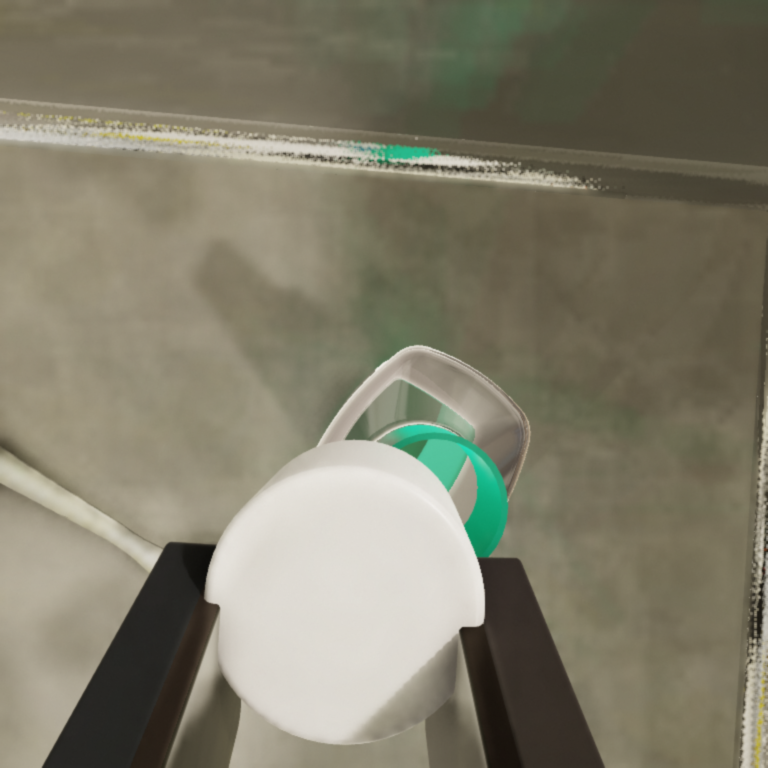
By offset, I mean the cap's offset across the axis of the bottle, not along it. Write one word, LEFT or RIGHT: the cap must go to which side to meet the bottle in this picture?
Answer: RIGHT

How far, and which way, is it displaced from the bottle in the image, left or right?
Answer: 11.0 mm left

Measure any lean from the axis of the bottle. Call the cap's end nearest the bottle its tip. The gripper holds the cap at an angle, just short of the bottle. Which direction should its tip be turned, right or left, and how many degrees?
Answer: Left, 4 degrees

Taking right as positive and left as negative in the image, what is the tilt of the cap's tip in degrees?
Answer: 4°

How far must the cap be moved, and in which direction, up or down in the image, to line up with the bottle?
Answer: 1.0 mm up
